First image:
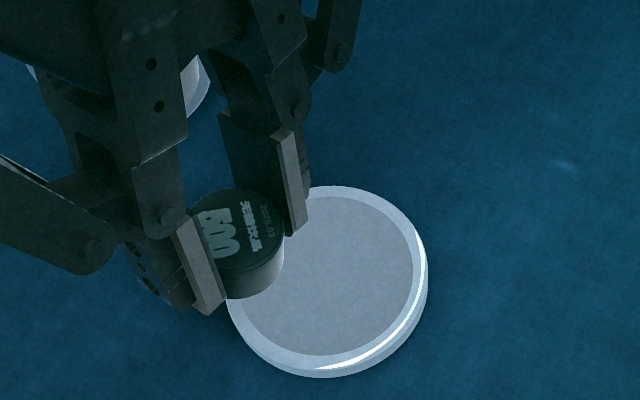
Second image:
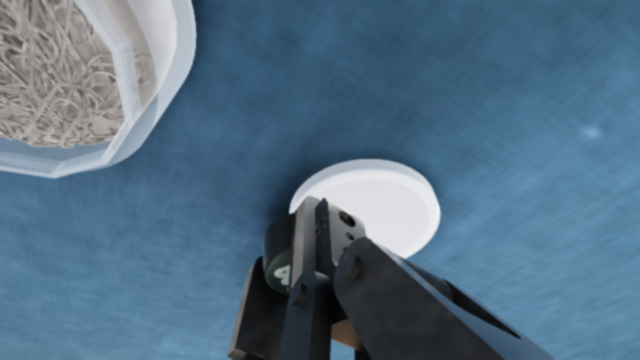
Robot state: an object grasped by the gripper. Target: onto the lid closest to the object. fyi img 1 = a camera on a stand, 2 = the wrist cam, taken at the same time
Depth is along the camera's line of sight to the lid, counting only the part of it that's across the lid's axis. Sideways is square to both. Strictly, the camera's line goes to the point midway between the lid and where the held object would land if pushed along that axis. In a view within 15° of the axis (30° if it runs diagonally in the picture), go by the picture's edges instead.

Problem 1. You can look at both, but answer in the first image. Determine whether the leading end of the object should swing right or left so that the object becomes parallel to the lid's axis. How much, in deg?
11° right
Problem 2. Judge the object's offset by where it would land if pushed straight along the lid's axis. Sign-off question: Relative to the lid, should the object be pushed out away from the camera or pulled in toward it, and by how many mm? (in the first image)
In toward the camera, 11.8 mm
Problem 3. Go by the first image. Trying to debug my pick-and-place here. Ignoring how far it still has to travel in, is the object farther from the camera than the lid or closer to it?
Farther
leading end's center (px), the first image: (235, 256)
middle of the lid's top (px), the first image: (324, 270)
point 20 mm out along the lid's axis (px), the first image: (314, 236)
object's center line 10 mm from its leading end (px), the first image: (233, 238)
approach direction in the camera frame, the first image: [0.13, 0.53, 0.83]
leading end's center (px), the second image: (299, 238)
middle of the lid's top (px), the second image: (363, 227)
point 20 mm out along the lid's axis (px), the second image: (369, 272)
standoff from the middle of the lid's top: 5.9 mm
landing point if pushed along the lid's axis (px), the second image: (299, 226)
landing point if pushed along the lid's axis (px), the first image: (240, 266)
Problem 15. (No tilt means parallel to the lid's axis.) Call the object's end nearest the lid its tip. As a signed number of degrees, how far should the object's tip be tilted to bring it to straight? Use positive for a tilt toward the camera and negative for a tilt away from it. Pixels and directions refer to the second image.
+3°
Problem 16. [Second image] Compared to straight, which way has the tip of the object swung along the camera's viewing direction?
Away from the camera
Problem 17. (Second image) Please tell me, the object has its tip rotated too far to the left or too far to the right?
Too far to the left.
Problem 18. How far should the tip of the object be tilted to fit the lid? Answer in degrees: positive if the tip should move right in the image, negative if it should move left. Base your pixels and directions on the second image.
+11°
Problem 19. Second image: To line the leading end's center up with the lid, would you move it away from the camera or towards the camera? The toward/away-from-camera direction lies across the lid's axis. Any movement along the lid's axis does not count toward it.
away
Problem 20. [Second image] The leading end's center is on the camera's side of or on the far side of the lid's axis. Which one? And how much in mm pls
2.5 mm to the camera's side
